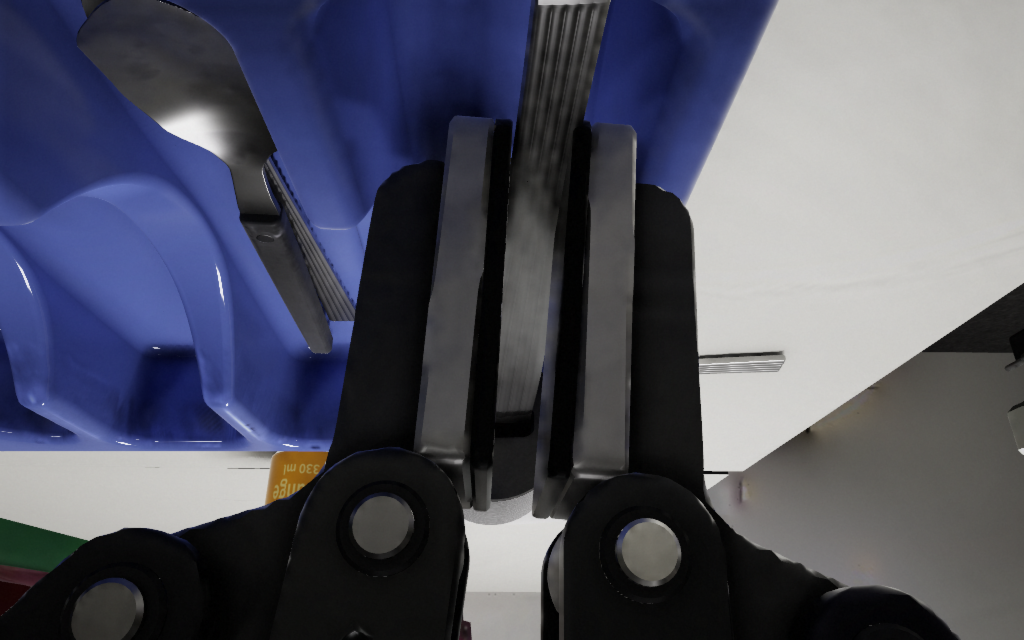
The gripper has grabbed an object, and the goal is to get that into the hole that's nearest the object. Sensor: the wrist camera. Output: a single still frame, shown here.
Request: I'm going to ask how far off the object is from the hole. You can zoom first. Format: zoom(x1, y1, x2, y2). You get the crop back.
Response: zoom(460, 290, 630, 460)
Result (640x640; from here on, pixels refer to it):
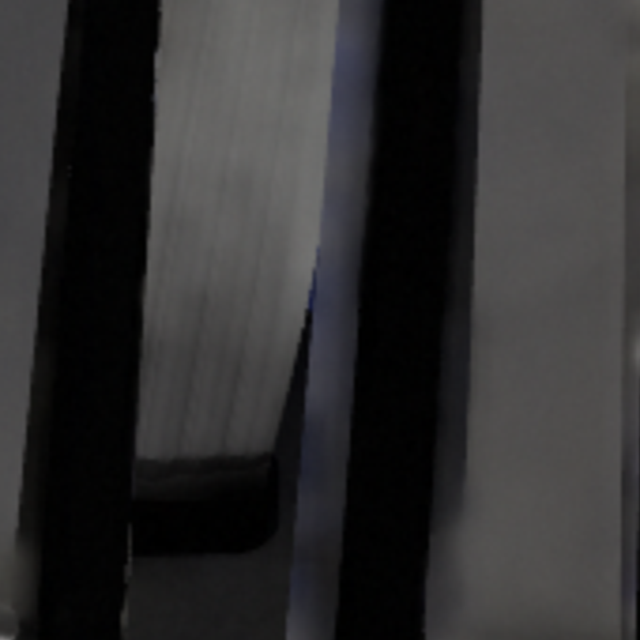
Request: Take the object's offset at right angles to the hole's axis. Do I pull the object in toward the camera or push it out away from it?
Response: Pull it in toward the camera, 1.8 mm.
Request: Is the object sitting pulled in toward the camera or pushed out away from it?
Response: Pushed out away from the camera, 1.8 mm.
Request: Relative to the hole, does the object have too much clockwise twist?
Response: No.
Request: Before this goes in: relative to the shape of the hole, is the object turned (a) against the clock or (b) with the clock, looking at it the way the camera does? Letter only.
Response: a
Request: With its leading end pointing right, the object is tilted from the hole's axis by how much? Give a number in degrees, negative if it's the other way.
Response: -1
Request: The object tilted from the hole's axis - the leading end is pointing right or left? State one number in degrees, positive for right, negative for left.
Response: -1
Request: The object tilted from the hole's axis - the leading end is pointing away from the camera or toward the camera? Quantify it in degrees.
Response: toward, 1 degree
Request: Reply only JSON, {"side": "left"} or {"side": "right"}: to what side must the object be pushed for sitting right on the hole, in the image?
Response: {"side": "left"}
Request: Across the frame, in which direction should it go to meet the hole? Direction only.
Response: left
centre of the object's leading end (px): [155, 472]
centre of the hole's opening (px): [124, 503]
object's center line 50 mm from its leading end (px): [208, 117]
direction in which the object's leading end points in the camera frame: [-0.06, 0.44, 0.90]
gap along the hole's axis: 1.2 mm
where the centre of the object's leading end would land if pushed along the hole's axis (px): [154, 477]
